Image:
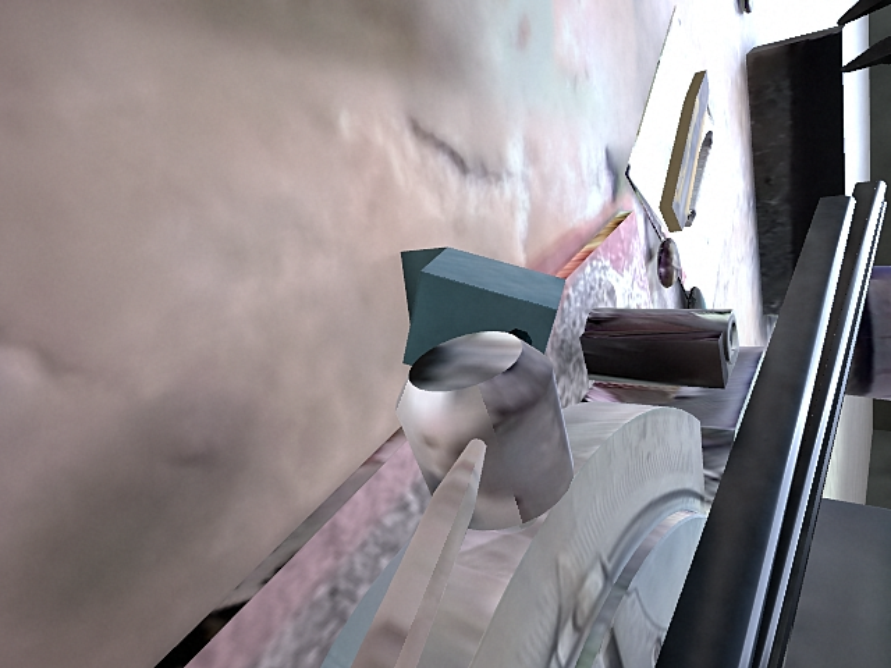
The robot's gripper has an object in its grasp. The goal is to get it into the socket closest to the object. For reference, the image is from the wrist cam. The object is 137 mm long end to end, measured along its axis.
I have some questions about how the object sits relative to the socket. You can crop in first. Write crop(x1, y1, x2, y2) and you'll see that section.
crop(310, 230, 650, 570)
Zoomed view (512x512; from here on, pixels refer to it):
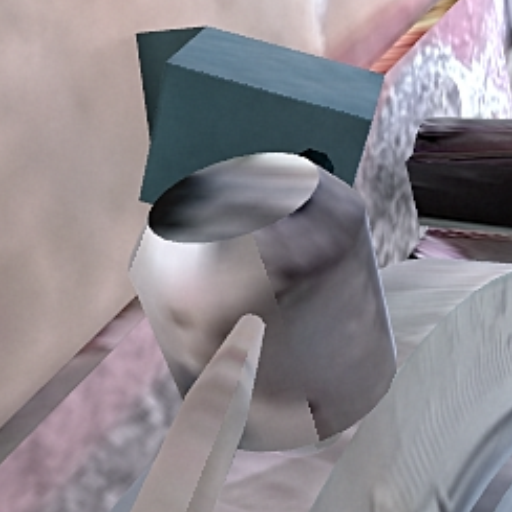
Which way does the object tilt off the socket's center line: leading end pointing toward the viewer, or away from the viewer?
toward
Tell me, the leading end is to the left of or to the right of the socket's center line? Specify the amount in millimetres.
0.3 mm right
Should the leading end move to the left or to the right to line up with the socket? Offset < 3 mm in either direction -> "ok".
ok
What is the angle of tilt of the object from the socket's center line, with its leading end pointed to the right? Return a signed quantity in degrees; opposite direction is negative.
1
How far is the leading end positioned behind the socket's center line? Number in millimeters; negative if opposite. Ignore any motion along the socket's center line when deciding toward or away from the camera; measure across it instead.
-2.7
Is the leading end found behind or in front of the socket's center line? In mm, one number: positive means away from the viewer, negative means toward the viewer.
-2.7
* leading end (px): (252, 324)
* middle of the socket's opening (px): (312, 169)
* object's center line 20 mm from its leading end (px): (215, 412)
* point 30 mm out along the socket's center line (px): (289, 226)
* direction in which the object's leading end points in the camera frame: [0.29, -0.41, 0.87]
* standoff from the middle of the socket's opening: 70.3 mm
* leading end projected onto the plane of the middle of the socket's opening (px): (317, 159)
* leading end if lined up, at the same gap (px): (244, 338)
